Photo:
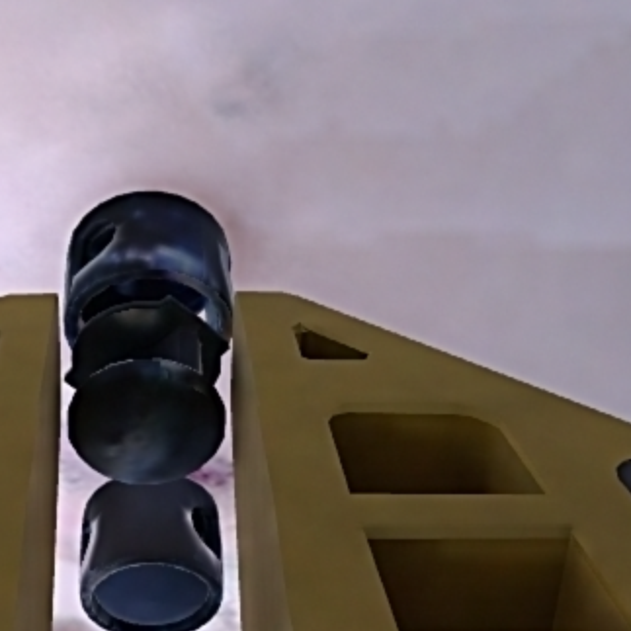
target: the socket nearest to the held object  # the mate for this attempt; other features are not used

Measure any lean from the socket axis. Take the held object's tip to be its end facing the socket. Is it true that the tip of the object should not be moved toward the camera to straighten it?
No
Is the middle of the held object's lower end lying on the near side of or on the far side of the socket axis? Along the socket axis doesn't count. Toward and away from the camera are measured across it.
near side
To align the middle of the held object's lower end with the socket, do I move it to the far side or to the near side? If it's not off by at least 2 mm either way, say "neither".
far side
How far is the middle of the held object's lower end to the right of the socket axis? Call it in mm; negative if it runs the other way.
-0.3
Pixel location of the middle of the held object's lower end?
[146, 355]
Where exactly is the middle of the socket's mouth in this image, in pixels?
[149, 331]
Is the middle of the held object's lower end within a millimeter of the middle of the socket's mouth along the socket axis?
no
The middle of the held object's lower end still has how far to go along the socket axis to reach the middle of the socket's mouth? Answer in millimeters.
5.1 mm
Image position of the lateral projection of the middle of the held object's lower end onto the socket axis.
[149, 379]
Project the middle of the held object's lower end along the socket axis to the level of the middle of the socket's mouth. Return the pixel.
[146, 308]
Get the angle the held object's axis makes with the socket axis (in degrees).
3.5°
